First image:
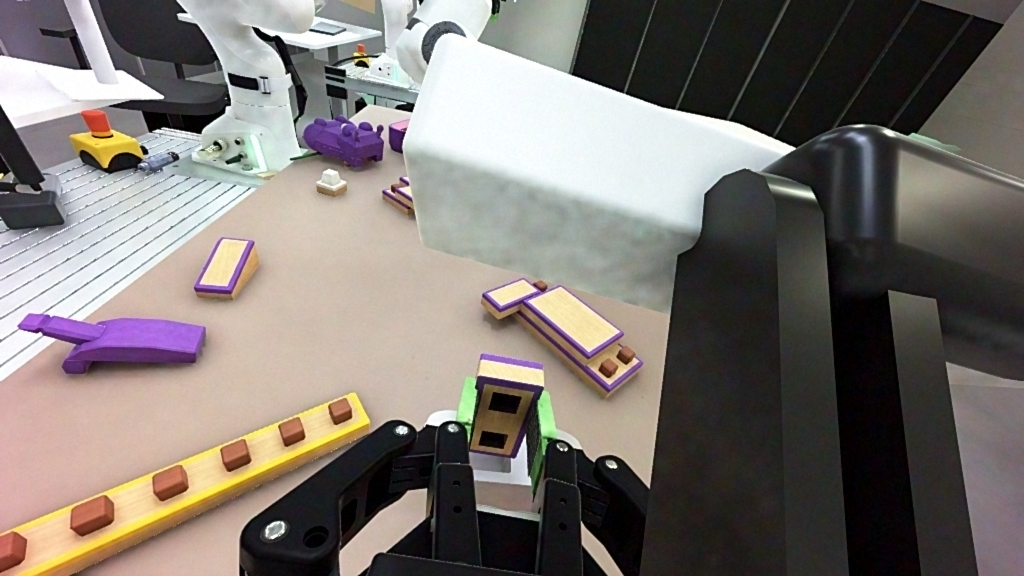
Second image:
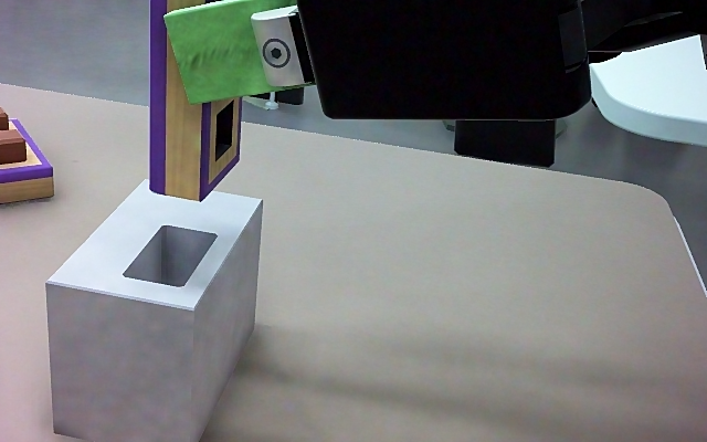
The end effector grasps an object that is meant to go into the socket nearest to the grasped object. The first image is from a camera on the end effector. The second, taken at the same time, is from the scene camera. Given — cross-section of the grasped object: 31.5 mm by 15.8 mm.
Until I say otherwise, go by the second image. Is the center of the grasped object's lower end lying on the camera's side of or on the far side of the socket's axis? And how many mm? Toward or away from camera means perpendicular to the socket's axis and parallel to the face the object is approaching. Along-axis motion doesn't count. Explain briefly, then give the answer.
The second image: lower end at (196, 177), socket at (172, 254)
The first image: lower end at (489, 442), socket at (484, 456)
Let g be the gap along the axis, d the offset away from the second image's camera, and s the offset to the right in the second image
s ≈ 6.3 mm
In the second image it looks 22.0 mm out along the axis: 0.87 g + 0.5 d - 0.01 s = 22.0
In the first image it looks 0.6 mm across the axis (right is positive): 0.86 d + 0.51 s = 0.6
Solving: g = 27.1 mm, d = -3.0 mm
So: 3.0 mm to the camera's side

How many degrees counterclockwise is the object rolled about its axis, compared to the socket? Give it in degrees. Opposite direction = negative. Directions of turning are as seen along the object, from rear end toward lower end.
-3
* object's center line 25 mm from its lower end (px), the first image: (497, 417)
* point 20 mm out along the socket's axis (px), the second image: (173, 194)
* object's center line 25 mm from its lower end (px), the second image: (198, 94)
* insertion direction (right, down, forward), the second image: [-0.11, 0.89, 0.45]
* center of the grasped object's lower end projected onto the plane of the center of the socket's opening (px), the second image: (193, 259)
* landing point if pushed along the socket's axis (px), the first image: (482, 466)
